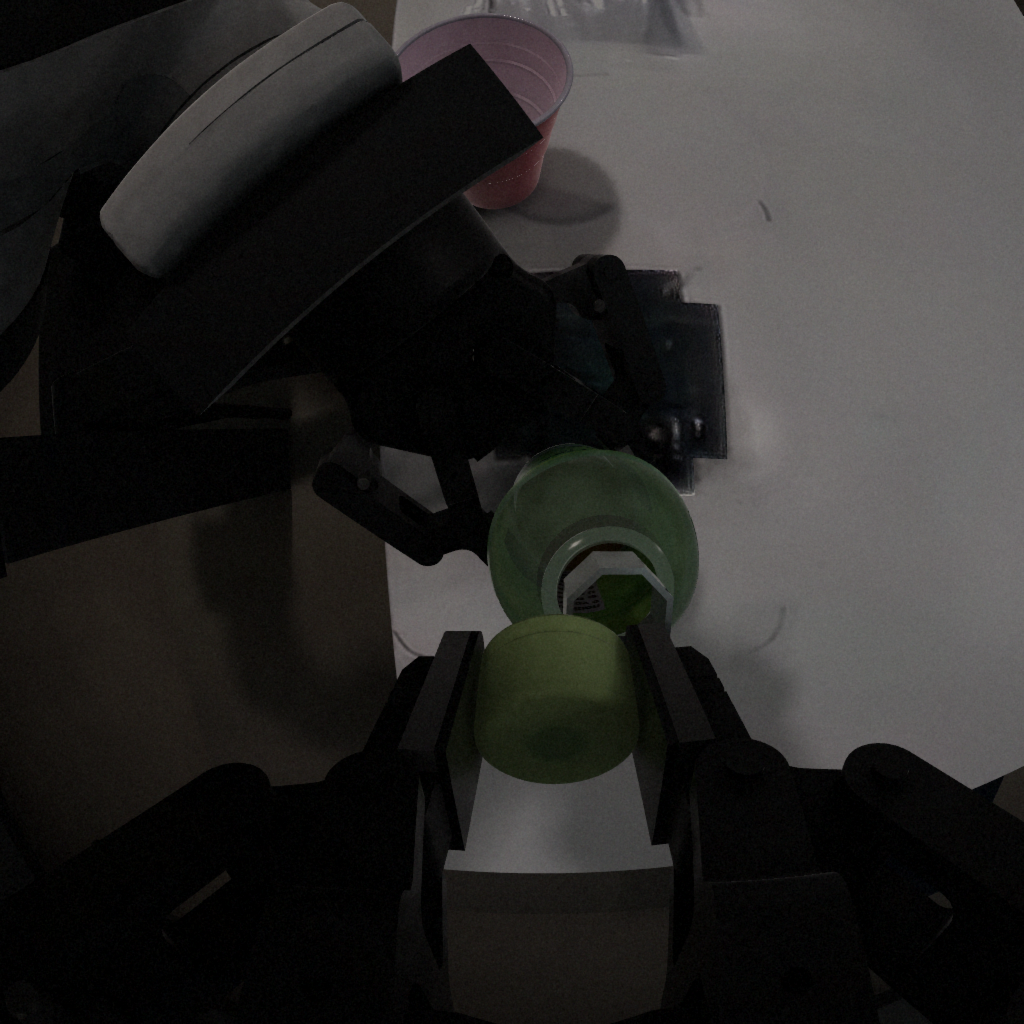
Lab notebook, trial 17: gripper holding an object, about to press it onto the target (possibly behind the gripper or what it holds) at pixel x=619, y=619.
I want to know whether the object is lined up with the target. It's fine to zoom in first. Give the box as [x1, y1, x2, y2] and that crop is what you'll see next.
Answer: [360, 530, 760, 930]
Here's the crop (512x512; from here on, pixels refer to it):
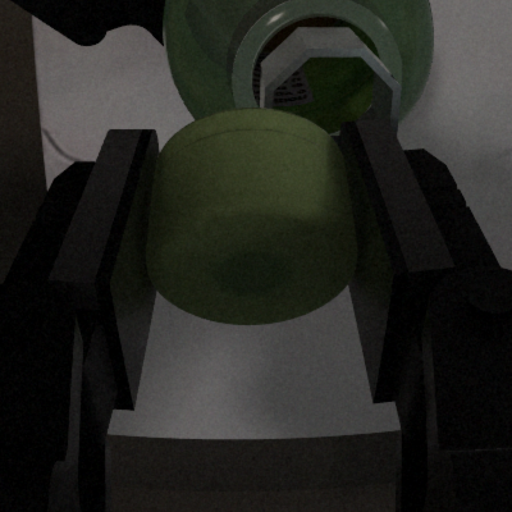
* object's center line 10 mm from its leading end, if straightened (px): [251, 212]
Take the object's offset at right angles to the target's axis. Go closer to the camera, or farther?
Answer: Closer.
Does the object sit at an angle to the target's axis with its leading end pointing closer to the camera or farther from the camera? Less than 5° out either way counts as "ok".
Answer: closer
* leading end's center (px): [250, 180]
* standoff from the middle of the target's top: 8.1 mm
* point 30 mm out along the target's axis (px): [367, 202]
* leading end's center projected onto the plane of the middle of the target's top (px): [249, 158]
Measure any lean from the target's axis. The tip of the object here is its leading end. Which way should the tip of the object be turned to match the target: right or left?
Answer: Left
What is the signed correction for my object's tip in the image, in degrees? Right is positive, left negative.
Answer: -4°
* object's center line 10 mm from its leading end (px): [251, 230]
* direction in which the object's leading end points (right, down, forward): [0.05, -0.47, 0.88]
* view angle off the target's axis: 22°
